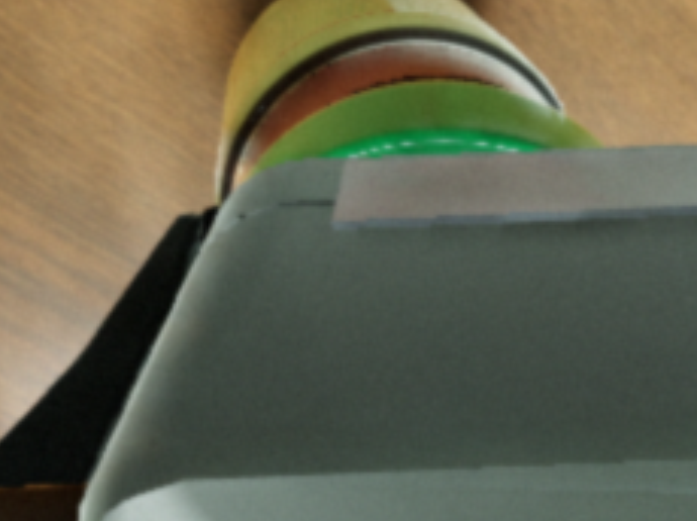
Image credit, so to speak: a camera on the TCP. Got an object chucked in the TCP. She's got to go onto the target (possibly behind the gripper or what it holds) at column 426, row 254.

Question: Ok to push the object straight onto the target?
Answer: Not yet. Swing the object's back end 9 deg to the right, pivoting on its leading end. Shift the object 1 mm nearer to the camera. Then guide it straight on.
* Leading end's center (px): (437, 291)
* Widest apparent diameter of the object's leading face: 447 px
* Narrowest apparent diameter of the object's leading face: 390 px
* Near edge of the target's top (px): (361, 87)
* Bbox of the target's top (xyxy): [236, 76, 604, 413]
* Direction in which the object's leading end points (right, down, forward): [-0.02, -0.34, 0.94]
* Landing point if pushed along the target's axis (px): (425, 261)
